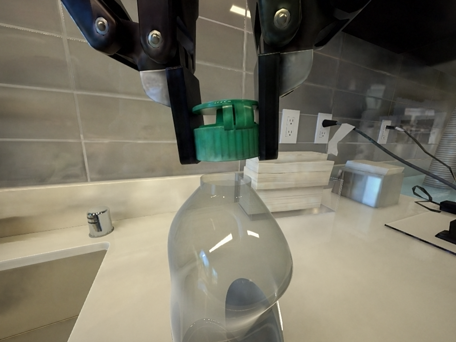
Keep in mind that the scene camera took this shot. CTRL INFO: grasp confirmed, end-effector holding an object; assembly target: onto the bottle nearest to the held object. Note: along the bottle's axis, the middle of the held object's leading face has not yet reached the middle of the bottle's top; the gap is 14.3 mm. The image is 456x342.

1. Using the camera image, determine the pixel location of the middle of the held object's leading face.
[229, 155]

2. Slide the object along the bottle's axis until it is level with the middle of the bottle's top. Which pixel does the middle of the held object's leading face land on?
[228, 185]

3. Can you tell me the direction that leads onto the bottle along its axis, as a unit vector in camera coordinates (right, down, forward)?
[-0.03, 0.97, 0.23]

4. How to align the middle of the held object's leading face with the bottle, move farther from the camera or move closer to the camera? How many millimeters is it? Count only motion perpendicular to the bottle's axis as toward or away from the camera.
Closer, 1.5 mm

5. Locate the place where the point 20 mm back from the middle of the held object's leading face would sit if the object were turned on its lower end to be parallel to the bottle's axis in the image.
[231, 108]

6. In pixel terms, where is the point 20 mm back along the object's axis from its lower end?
[226, 108]

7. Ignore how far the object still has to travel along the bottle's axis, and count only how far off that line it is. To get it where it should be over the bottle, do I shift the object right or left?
left

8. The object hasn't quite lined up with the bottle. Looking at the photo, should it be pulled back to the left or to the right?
It should be pulled back to the left.

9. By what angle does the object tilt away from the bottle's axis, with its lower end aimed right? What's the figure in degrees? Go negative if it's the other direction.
6.0

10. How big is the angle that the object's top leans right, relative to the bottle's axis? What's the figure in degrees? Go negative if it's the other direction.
-6.0

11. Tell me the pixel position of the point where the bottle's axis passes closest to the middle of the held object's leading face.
[226, 155]

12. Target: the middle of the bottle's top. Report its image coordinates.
[225, 186]
